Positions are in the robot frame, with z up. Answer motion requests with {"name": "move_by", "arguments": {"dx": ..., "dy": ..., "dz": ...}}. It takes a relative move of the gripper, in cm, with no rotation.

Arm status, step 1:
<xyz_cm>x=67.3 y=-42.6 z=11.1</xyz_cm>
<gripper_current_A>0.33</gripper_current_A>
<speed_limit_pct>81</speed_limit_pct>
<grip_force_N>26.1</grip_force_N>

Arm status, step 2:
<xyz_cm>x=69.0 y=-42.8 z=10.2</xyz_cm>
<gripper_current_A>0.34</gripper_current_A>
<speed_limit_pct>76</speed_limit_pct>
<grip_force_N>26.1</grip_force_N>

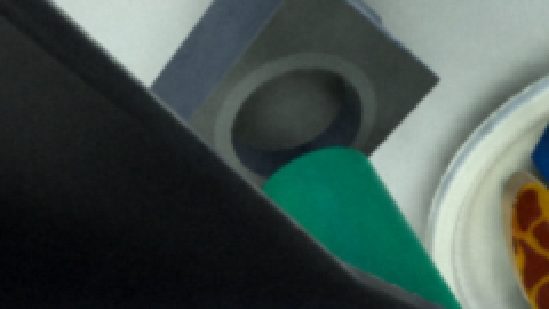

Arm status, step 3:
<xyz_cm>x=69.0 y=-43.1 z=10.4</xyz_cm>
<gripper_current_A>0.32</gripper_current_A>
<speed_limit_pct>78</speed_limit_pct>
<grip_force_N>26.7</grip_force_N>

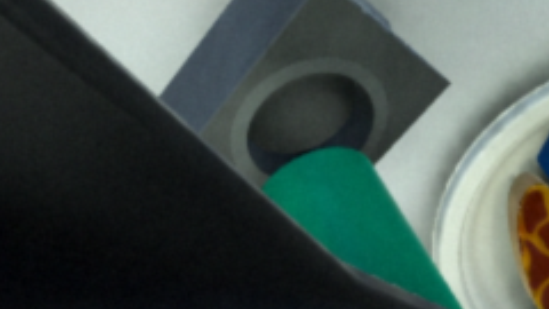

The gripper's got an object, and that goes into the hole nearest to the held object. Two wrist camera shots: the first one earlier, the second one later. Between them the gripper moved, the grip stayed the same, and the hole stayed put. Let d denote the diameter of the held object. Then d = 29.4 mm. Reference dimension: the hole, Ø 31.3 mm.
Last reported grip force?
26.7 N
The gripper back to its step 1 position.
{"name": "move_by", "arguments": {"dx": -1.7, "dy": 0.5, "dz": 0.7}}
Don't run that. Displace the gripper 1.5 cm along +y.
{"name": "move_by", "arguments": {"dx": 0.0, "dy": 1.5, "dz": 0.0}}
